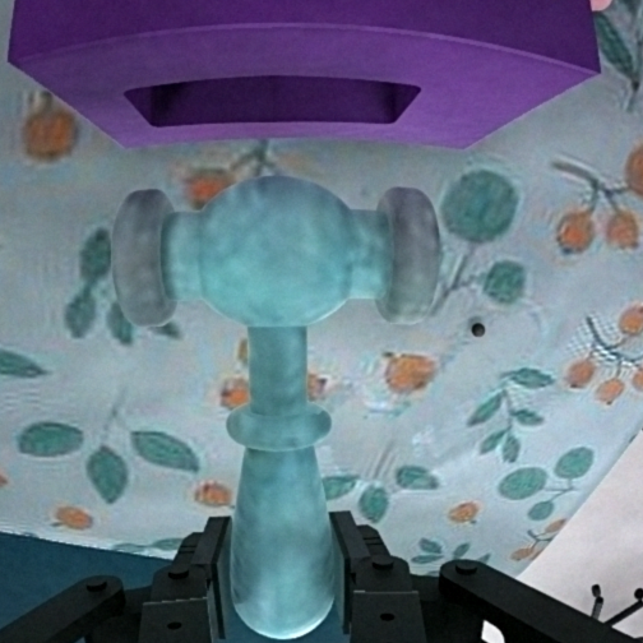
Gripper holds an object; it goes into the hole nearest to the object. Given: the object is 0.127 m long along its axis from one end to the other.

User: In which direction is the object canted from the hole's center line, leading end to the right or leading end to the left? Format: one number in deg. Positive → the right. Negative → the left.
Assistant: 0
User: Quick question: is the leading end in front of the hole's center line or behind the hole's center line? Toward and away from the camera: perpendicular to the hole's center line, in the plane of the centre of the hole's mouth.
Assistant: in front
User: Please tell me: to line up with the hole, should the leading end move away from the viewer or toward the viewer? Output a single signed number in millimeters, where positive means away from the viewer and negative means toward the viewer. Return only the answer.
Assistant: 13
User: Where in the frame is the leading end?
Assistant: [274, 177]
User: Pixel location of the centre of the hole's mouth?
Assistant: [272, 101]
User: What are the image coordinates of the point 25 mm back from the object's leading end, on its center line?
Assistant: [275, 278]
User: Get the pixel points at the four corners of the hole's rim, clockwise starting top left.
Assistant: [117, 88], [427, 84], [392, 126], [154, 129]
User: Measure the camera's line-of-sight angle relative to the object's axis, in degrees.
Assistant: 78
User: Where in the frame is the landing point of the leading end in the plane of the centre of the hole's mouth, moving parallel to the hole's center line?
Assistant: [274, 84]
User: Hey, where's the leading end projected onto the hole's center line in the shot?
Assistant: [273, 186]
